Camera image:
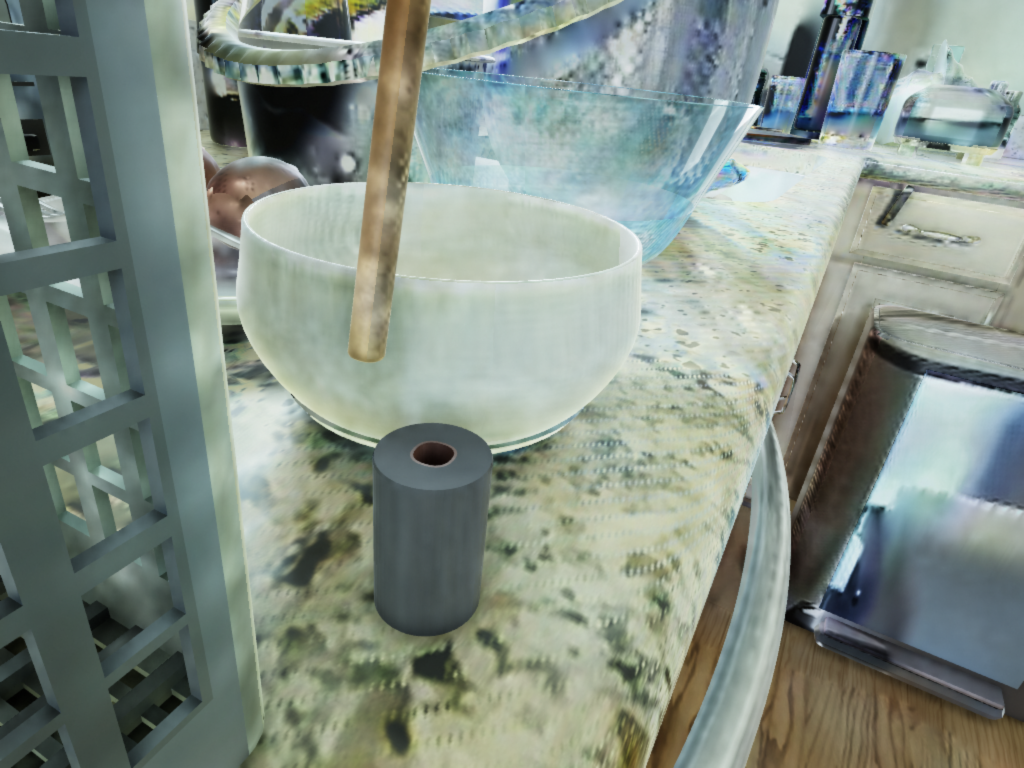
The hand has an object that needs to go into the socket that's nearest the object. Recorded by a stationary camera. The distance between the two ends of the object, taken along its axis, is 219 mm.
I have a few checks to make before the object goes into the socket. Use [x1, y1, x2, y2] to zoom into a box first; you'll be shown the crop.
[110, 100, 590, 580]
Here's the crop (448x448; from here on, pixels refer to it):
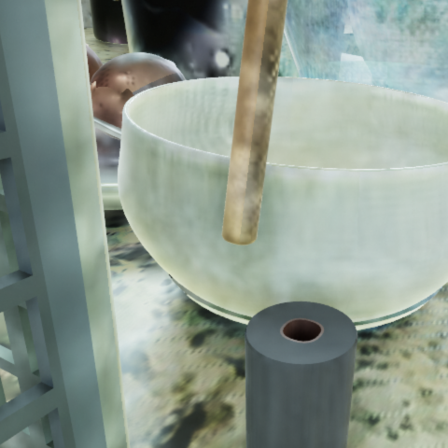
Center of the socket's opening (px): [302, 330]
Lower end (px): [238, 241]
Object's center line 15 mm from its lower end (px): [250, 147]
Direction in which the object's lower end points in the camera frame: [-0.18, 0.94, 0.27]
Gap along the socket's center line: 20.7 mm
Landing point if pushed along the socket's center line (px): [240, 347]
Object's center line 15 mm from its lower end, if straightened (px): [237, 150]

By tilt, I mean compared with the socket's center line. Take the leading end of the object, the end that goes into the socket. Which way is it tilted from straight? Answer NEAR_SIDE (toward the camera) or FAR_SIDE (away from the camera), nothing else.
NEAR_SIDE

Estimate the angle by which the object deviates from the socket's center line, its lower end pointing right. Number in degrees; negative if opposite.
-7

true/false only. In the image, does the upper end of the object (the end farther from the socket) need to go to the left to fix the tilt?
true

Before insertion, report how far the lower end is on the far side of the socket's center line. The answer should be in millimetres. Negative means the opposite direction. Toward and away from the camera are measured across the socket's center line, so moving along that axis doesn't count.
-5.3
